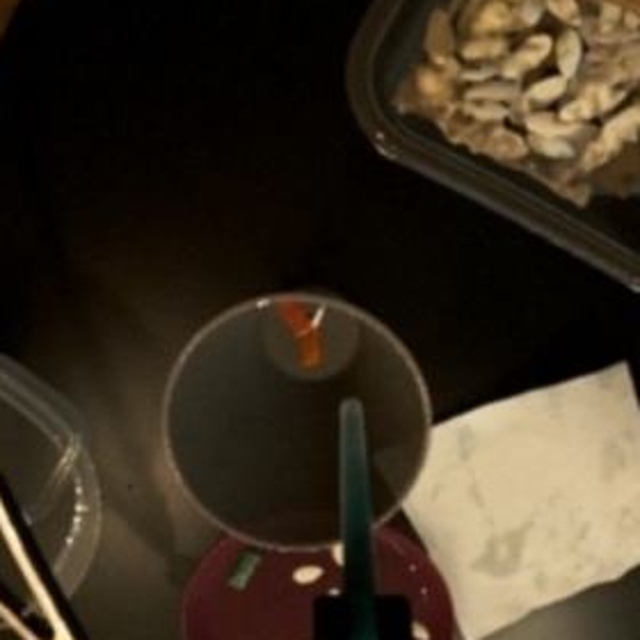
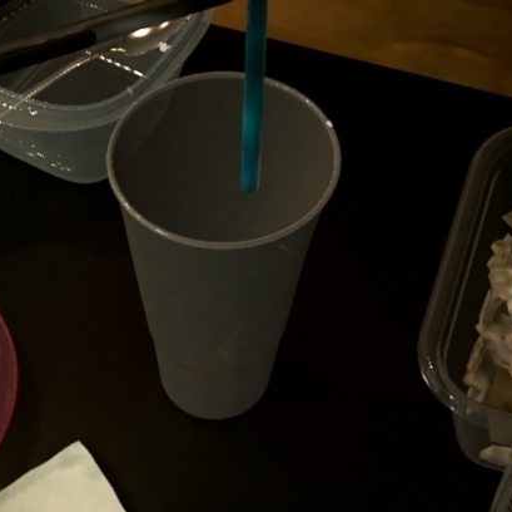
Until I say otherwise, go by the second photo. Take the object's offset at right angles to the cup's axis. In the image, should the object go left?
Yes
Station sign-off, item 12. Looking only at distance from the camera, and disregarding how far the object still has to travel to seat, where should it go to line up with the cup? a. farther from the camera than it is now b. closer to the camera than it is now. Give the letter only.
a
